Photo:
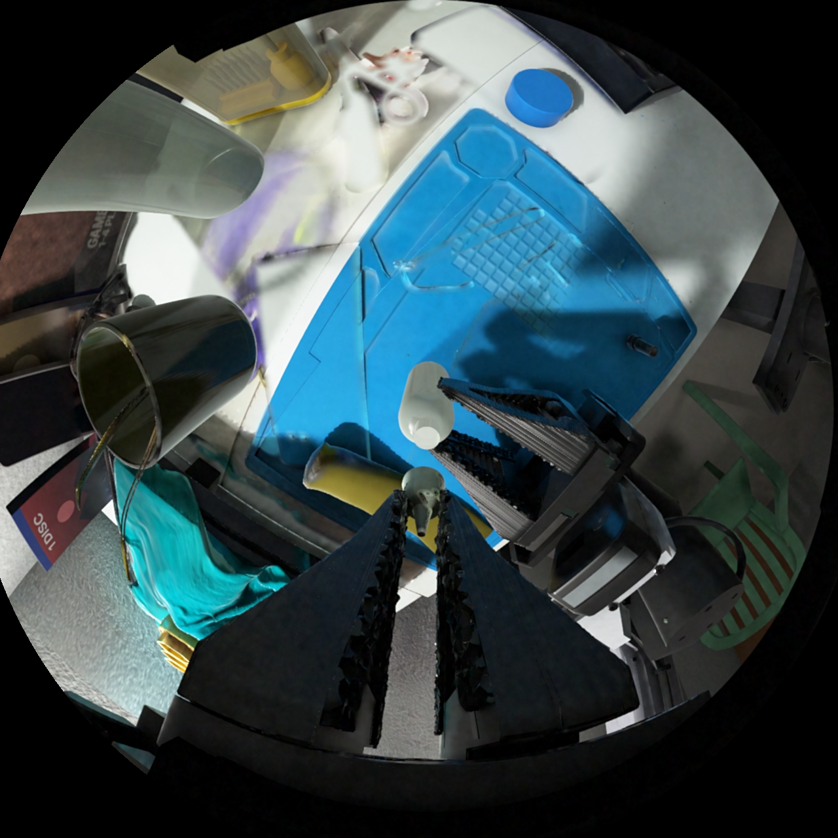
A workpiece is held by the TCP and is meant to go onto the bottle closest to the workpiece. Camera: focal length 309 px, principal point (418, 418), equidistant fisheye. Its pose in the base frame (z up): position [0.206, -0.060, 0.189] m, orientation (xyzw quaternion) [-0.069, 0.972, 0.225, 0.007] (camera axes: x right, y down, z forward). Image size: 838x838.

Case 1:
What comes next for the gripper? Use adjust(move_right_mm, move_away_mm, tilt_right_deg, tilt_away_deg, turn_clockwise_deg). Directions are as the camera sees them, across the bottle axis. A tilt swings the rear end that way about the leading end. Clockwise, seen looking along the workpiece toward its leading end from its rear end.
adjust(0.3, -2.9, 0, -1, 0)

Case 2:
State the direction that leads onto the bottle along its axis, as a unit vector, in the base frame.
[0.00, 0.00, -1.00]

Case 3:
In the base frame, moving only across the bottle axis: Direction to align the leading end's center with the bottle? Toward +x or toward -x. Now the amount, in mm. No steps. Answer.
0.0 mm

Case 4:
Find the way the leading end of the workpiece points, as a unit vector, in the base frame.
[0.00, -0.02, -1.00]

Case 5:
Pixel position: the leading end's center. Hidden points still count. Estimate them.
(423, 483)

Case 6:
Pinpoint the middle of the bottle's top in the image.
(426, 438)

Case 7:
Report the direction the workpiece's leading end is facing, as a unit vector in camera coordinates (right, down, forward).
[0.05, -0.45, 0.89]

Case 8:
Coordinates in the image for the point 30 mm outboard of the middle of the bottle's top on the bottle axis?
(424, 482)

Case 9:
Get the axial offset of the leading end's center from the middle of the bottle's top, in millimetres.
26.8

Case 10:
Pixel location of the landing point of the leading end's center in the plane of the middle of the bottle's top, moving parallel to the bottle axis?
(425, 444)
